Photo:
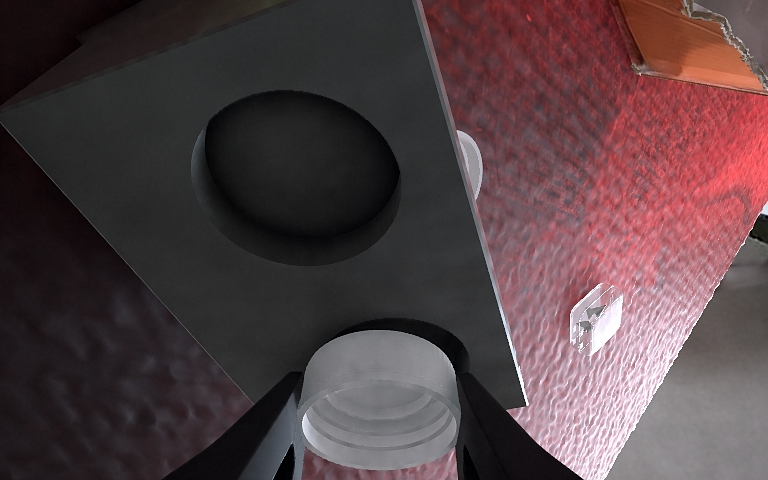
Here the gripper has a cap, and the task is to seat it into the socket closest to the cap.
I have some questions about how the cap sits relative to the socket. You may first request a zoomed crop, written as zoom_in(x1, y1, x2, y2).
zoom_in(170, 150, 500, 480)
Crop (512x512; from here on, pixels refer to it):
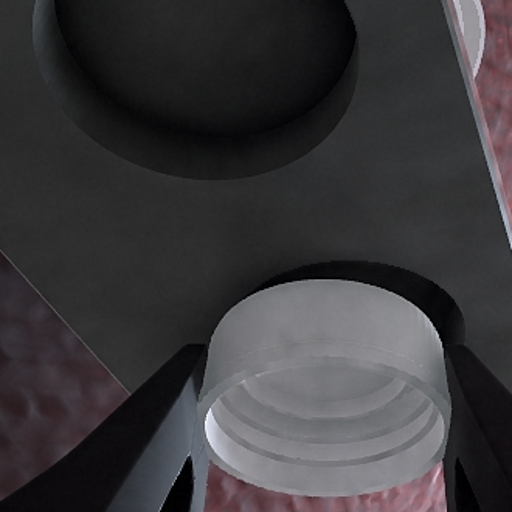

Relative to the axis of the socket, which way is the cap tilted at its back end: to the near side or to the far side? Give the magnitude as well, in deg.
0°

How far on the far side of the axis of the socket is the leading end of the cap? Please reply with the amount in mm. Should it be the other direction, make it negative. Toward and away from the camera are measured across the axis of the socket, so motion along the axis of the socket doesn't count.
-0.3

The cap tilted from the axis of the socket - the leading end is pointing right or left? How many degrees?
0°

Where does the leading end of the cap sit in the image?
[326, 347]

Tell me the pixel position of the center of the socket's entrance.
[347, 339]

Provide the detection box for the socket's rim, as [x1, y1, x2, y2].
[230, 260, 465, 403]

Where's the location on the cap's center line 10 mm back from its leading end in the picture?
[325, 409]

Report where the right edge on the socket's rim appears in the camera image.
[465, 338]

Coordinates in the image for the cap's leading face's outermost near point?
[324, 272]

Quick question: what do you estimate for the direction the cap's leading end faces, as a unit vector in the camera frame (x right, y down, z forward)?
[0.01, -0.64, 0.77]

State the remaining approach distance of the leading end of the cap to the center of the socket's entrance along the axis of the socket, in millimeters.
1.7 mm

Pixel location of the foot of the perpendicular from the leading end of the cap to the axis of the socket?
[347, 348]

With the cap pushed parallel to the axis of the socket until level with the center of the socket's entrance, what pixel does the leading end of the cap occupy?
[326, 338]
